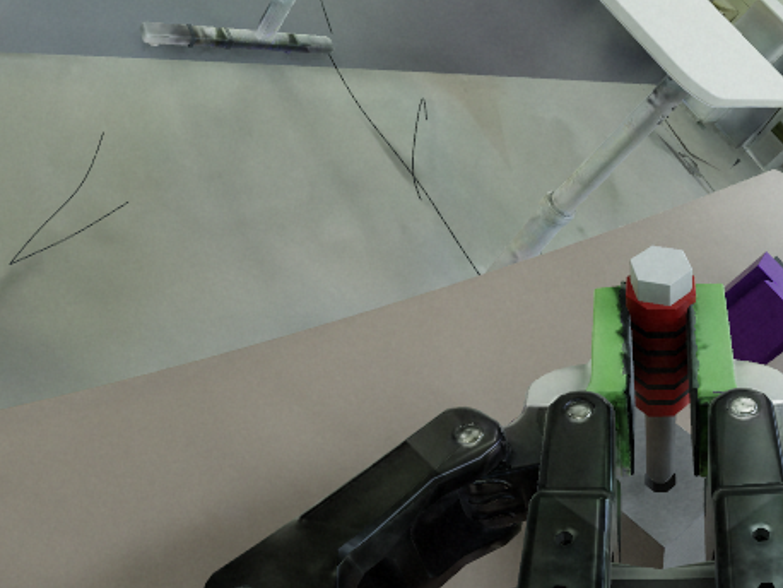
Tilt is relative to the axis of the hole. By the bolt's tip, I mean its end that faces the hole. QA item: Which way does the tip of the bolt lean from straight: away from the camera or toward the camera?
The tip leans 2° toward the camera.
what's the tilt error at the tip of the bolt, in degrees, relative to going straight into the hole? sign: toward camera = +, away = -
+2°
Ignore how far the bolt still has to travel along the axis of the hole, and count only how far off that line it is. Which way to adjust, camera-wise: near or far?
Far.
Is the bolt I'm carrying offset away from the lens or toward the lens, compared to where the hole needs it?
It's offset toward the lens.
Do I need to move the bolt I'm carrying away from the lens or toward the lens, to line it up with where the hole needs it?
I need to move it away from the lens.
